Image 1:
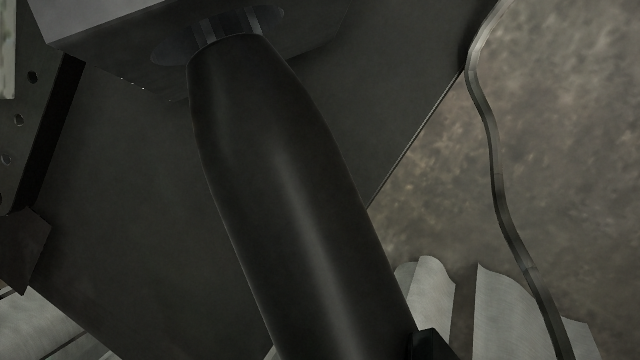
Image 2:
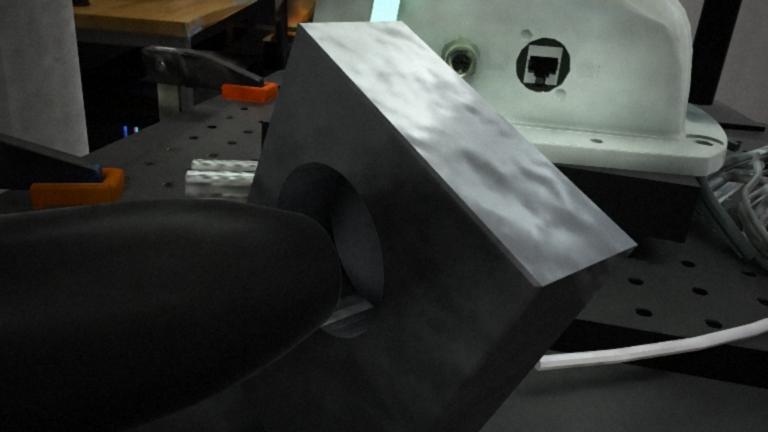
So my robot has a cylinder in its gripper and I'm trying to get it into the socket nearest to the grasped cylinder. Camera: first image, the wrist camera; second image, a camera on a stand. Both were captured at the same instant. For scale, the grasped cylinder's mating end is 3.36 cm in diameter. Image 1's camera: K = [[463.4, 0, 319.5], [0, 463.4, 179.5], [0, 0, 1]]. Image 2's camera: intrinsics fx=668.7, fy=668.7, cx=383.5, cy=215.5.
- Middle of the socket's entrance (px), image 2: [324, 251]
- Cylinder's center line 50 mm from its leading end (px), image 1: [291, 210]
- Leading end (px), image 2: [307, 269]
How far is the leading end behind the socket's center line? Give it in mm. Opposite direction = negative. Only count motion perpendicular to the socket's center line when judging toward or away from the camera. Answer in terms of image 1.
4.9
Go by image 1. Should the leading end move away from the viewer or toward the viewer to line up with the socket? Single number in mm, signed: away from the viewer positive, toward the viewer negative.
-4.9
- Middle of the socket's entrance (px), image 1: [219, 37]
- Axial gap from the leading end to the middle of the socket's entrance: 3.0 mm
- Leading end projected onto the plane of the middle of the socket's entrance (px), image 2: [318, 266]
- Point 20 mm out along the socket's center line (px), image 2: [243, 274]
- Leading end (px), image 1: [225, 51]
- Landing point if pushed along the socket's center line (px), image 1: [221, 41]
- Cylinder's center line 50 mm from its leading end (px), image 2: [75, 322]
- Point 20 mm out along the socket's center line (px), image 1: [246, 104]
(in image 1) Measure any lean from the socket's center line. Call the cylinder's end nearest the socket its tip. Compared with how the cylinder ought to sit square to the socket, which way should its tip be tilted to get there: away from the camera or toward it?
Toward it
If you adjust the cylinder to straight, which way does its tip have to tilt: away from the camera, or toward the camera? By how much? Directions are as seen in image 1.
Toward the camera, 7 degrees
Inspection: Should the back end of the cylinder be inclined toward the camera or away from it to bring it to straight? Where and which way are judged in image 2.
The back end should be inclined 7° away from the camera.
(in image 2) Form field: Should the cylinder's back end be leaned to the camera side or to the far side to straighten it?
The back end should be leaned 7° to the far side.
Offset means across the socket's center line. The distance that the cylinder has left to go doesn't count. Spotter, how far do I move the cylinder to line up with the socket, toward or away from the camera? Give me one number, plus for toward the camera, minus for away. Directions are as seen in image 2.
+4.0 mm
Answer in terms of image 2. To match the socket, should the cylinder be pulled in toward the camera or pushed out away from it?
Pulled in
